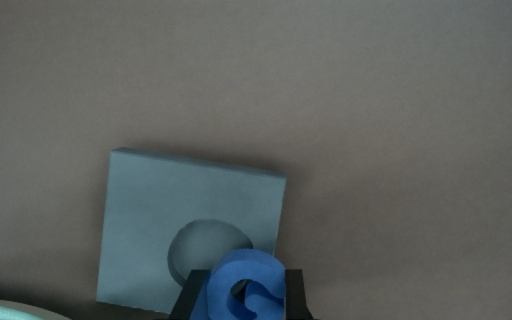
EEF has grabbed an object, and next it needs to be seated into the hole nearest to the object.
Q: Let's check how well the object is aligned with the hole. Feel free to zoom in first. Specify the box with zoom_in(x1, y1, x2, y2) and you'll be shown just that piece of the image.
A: zoom_in(120, 60, 380, 320)
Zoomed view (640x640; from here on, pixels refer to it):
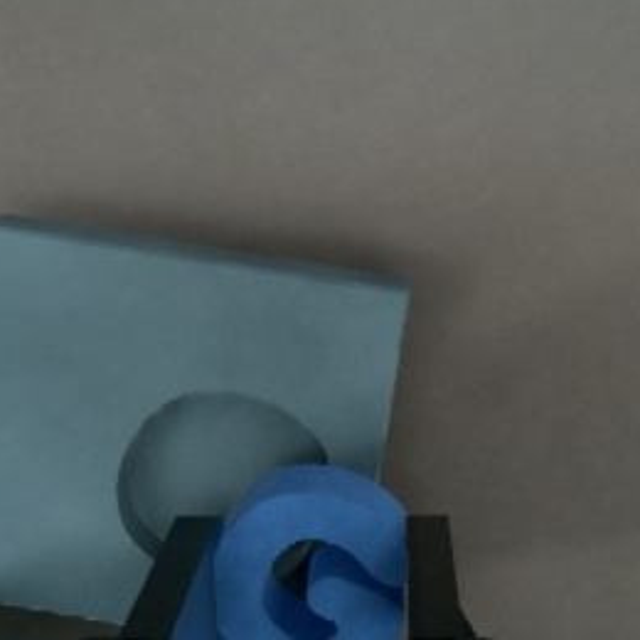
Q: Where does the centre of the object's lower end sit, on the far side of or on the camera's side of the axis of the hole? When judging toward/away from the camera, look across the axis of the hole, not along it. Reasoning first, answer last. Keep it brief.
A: Leading end at (316, 550), hole at (222, 487)
Gap along the axis ≈ 2.4 mm
Pushed straight in, it lands at (317, 543)
Its miss has a component of 26.1 px away from the camera
Scale that way ≈ 5.67 px/mm
Offset = 26.1 / 5.67 = 4.6 mm
Answer: Far side
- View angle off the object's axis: 26 degrees
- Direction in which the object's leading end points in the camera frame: [0.05, -0.17, 0.98]
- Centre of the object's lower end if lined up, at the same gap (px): (220, 493)
